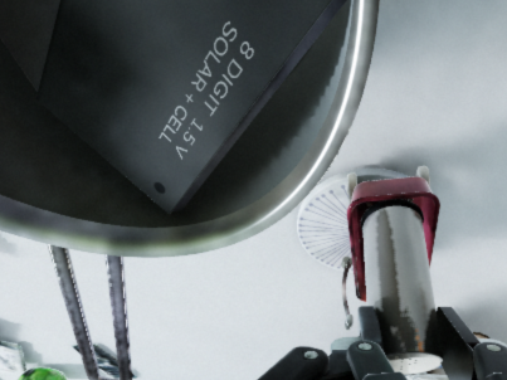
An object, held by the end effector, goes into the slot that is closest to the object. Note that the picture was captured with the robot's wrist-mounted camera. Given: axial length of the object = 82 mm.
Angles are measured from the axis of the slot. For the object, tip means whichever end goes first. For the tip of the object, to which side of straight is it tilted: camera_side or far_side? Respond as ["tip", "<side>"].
["tip", "camera_side"]
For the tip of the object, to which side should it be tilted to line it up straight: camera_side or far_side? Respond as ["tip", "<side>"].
["tip", "far_side"]
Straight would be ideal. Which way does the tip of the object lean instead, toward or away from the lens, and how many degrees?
Toward the lens, 4.5°
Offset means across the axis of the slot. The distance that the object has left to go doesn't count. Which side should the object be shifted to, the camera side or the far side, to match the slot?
The far side, 35.0 mm.
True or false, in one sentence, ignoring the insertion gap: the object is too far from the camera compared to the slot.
False, it is not too far from the camera.
